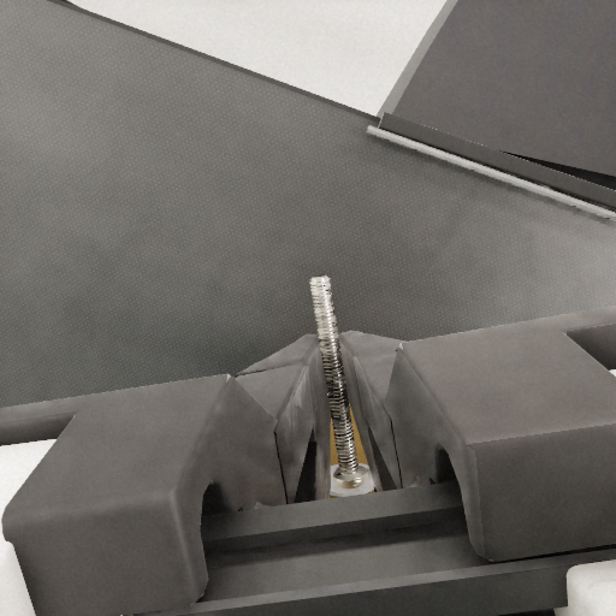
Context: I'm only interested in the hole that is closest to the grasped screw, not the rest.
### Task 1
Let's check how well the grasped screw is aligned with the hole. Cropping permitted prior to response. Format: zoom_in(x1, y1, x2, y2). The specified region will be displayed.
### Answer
zoom_in(200, 310, 480, 590)
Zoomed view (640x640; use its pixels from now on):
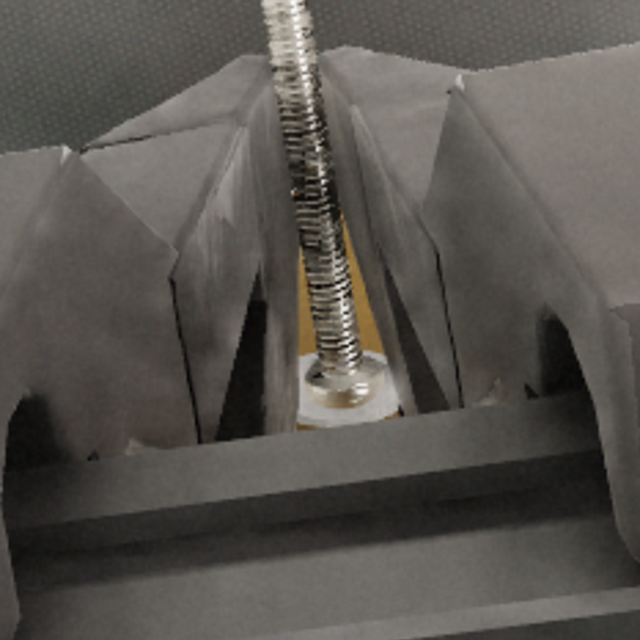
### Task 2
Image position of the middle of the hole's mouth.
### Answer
(338, 386)
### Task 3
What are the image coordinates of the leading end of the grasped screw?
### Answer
(347, 399)
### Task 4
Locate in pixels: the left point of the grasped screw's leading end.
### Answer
(307, 405)
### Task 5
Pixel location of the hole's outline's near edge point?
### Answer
(341, 419)
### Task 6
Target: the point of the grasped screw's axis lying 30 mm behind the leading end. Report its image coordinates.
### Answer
(295, 68)
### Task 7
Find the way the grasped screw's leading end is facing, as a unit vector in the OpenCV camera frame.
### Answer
[0.16, 0.98, 0.15]
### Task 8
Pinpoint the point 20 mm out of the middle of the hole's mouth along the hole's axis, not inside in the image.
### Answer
(323, 181)
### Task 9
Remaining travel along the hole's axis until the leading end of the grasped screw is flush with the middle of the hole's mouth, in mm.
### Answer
1.8 mm
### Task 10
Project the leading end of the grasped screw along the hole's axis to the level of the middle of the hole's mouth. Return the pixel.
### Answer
(348, 418)
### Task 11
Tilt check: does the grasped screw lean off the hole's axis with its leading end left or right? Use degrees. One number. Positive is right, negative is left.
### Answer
4
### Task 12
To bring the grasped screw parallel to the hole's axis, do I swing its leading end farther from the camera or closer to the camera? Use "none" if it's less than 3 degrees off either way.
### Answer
Farther
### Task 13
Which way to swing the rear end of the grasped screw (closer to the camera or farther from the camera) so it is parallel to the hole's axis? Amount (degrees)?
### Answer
Closer, 5 degrees
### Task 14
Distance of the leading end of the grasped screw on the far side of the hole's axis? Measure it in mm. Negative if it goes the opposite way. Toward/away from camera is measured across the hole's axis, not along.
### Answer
-5.6
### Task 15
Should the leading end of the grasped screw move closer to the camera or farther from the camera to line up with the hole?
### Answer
Farther
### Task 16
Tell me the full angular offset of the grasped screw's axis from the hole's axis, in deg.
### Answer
6 degrees
